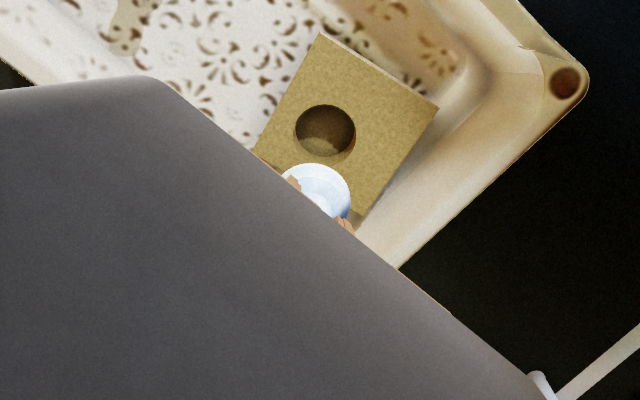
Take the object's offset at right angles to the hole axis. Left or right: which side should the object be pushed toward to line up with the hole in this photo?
right
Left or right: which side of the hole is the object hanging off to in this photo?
left
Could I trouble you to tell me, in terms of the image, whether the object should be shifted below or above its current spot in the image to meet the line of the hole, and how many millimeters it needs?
Above, 7 mm
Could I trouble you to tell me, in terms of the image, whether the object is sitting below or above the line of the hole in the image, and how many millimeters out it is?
Below, 7 mm
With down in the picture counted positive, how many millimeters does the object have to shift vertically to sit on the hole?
-7 mm
